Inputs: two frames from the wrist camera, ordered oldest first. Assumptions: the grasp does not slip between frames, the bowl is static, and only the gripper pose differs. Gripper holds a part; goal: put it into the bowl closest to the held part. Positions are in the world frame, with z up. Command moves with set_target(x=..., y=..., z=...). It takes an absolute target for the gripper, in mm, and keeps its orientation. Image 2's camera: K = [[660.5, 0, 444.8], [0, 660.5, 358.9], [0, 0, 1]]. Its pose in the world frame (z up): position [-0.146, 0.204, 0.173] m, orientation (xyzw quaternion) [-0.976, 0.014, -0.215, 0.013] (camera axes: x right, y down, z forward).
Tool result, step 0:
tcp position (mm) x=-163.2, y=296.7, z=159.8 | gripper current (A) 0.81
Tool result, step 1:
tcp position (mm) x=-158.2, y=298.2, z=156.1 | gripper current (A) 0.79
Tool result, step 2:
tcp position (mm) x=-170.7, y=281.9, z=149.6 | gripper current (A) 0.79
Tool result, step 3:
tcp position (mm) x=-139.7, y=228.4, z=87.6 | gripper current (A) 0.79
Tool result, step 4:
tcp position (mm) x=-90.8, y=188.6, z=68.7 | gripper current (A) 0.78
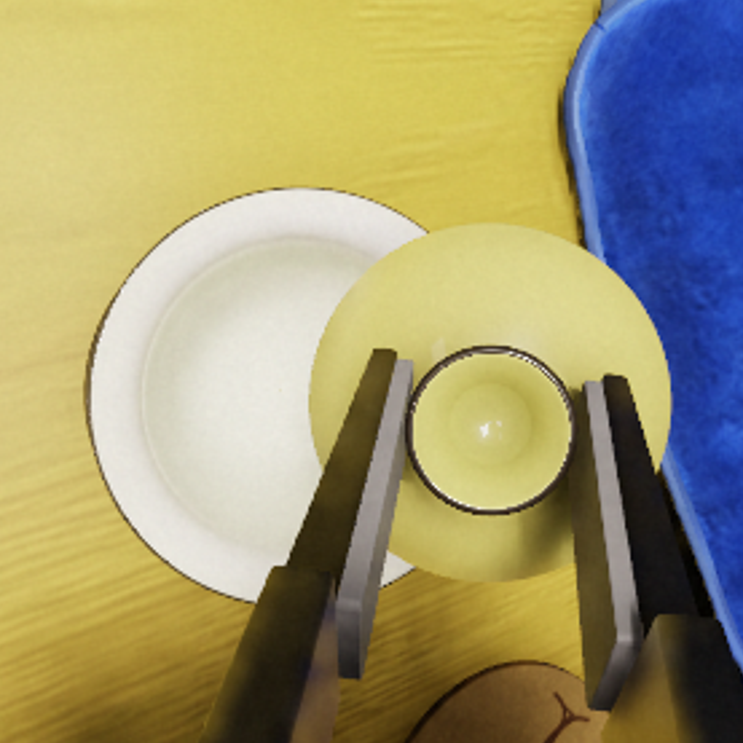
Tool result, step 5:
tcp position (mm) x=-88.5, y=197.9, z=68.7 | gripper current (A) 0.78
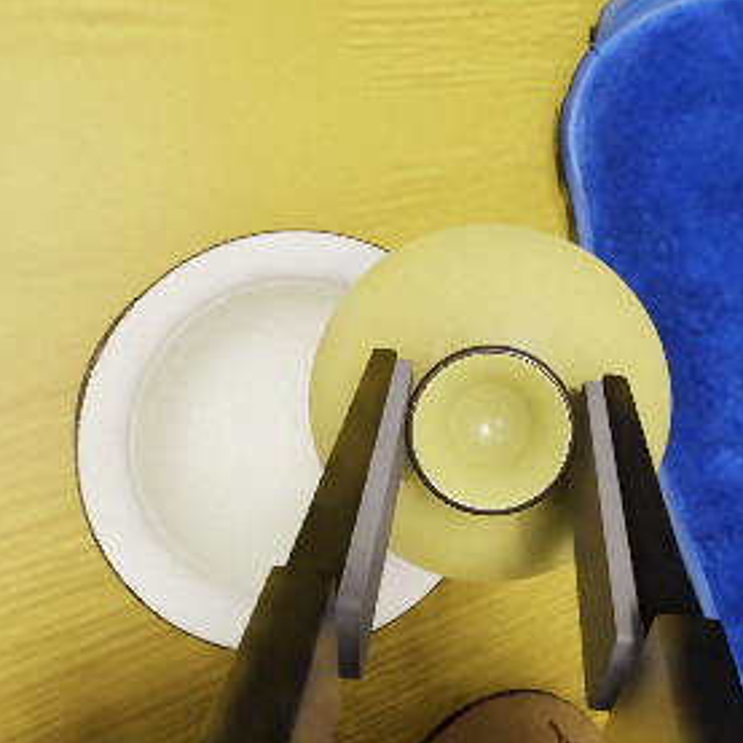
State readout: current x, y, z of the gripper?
x=-88.5, y=197.9, z=68.7
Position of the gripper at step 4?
x=-90.8, y=188.6, z=68.7
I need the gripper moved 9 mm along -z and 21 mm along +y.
set_target(x=-88.5, y=218.9, z=59.7)
